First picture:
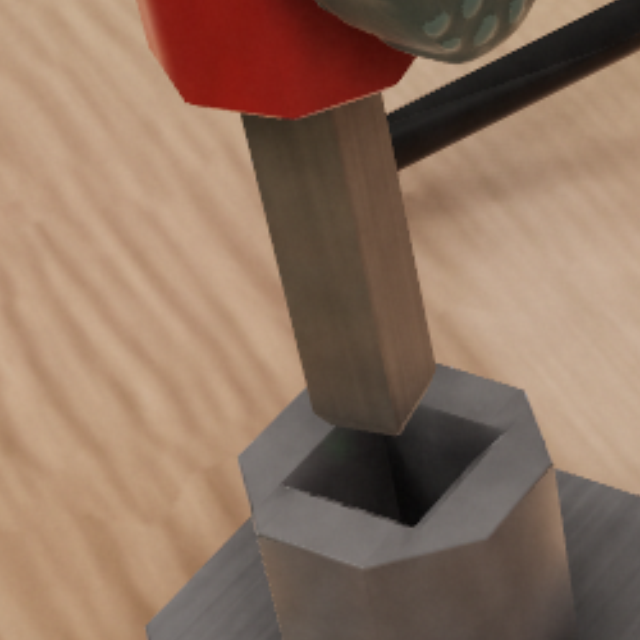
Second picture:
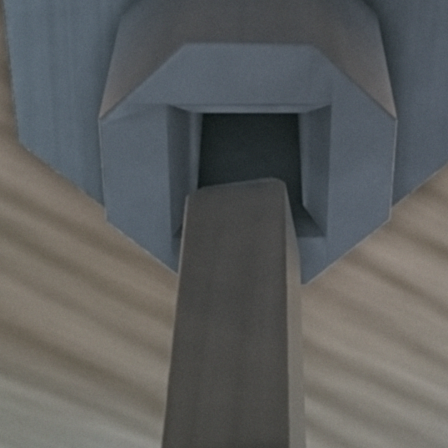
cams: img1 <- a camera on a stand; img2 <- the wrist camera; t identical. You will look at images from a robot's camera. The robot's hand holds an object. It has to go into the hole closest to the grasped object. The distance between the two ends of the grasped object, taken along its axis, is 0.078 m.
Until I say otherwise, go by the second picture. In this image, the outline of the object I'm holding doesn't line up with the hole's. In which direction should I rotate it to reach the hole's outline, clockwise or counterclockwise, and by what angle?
Clockwise, 10°.
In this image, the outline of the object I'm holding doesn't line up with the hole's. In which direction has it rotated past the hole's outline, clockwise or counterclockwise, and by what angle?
Counterclockwise, 10°.
